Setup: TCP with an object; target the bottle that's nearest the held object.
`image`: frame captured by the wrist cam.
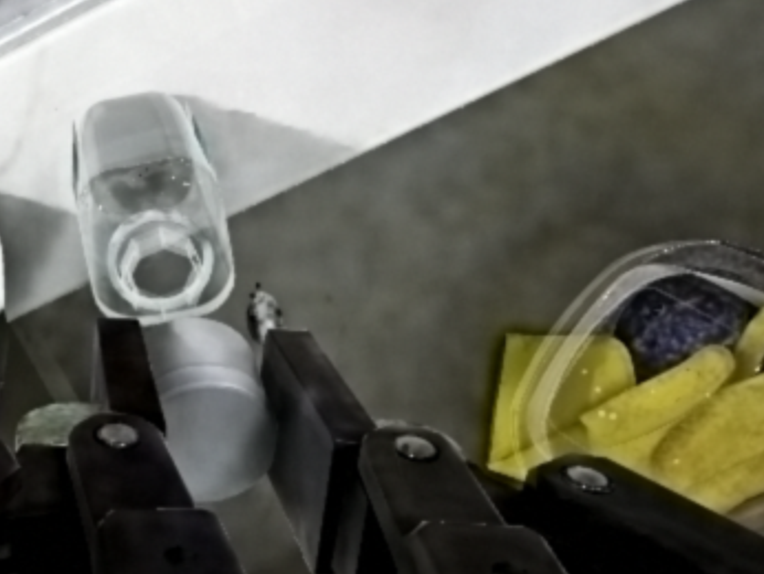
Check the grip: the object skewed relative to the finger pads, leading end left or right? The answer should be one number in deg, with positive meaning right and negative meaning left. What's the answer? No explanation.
0
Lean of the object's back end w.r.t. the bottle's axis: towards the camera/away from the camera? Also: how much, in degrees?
away, 10°
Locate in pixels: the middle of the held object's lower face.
x=187, y=373
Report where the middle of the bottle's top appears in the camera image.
x=164, y=282
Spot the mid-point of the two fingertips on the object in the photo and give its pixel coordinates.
x=192, y=374
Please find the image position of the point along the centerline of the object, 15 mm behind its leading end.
x=200, y=430
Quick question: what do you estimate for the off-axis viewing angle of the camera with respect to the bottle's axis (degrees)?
22°
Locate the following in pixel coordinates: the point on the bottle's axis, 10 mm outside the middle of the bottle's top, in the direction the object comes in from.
x=168, y=300
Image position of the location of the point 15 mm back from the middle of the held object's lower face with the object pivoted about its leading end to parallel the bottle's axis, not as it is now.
x=197, y=417
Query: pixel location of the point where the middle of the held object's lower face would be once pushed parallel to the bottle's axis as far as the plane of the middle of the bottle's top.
x=163, y=269
